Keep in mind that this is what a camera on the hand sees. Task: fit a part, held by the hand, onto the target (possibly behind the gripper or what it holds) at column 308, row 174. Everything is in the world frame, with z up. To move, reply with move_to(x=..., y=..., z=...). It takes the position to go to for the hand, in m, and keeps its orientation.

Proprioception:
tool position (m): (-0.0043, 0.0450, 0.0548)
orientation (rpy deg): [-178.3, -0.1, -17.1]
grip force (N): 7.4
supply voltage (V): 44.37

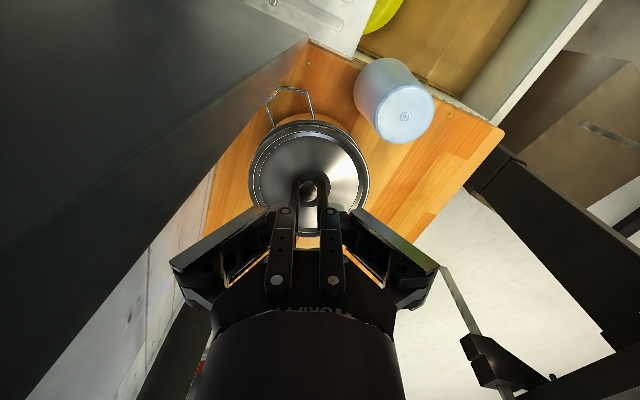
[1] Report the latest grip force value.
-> 7.4 N

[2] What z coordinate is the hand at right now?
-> 0.0548

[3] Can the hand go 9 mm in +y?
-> move_to(x=-0.0043, y=0.0540, z=0.0548)

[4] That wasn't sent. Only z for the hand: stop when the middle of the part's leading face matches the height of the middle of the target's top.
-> move_to(x=-0.0043, y=0.0450, z=0.0371)
